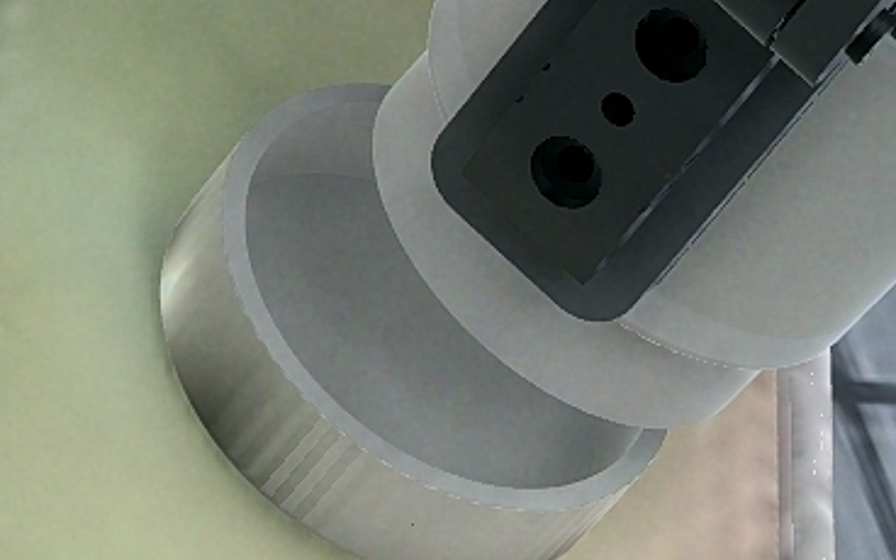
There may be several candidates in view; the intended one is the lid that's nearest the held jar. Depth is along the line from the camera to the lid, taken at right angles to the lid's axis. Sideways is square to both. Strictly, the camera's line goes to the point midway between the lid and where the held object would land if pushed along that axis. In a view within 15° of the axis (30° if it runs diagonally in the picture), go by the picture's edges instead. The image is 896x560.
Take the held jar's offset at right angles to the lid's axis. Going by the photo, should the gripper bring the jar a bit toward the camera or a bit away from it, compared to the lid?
A bit toward the camera, 9 mm.

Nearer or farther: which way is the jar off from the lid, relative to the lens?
Farther

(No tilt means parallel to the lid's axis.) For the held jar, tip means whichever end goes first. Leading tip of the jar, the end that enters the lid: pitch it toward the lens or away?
Away

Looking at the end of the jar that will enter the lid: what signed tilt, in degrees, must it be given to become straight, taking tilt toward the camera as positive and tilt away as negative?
-7°

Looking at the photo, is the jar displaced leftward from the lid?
No

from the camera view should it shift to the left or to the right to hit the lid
to the left

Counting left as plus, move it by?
5 mm

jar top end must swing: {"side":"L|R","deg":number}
{"side":"L","deg":2}

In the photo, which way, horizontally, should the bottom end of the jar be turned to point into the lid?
Right
